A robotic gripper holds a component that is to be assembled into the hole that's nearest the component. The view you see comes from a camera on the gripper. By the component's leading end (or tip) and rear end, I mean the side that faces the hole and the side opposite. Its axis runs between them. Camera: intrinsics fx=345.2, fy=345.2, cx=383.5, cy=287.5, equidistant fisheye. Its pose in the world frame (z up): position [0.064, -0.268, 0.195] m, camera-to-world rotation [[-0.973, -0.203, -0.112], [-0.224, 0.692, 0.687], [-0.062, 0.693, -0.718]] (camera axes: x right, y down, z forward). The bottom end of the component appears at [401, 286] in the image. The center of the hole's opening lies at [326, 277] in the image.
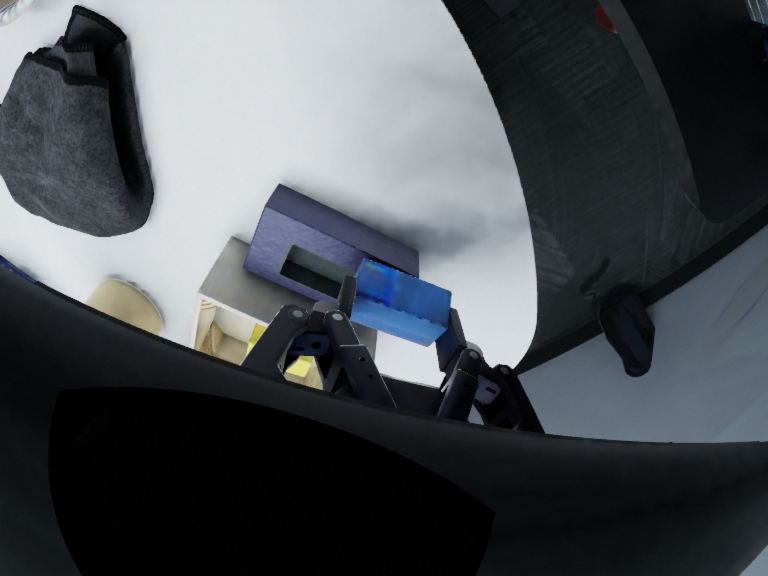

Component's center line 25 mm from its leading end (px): [394, 319]
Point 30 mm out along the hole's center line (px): [317, 311]
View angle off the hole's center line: 44°
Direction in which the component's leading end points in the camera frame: [0.19, -0.78, 0.60]
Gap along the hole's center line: 8.0 mm
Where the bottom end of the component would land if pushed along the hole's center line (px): [401, 278]
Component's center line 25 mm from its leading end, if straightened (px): [399, 316]

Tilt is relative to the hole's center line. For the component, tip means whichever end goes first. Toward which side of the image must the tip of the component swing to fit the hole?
Left

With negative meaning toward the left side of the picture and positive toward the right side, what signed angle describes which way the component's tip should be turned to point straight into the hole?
-6°

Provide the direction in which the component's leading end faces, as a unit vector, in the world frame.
[-0.09, -0.17, -0.98]

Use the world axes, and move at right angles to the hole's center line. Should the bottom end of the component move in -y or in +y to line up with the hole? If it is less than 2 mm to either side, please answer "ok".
+y

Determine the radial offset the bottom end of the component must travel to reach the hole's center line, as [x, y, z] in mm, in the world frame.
[48.3, 13.4, 0.0]

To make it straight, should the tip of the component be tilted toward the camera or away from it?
The tip should be tilted 9° away from the camera.

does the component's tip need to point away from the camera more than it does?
yes

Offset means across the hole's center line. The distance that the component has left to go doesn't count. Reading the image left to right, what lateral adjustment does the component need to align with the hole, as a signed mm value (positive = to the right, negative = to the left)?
-49.1 mm

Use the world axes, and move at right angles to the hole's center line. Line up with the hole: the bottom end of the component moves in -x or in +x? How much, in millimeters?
+x, 48.3 mm

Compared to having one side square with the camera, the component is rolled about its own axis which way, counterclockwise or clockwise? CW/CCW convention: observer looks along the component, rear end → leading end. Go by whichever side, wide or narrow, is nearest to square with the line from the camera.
Clockwise

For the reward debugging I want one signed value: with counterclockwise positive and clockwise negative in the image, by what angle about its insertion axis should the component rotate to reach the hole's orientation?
-9°

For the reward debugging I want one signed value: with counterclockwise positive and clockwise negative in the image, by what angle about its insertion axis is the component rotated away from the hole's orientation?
9°

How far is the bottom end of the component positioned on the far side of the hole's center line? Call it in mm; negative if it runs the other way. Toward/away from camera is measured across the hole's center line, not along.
-9.9
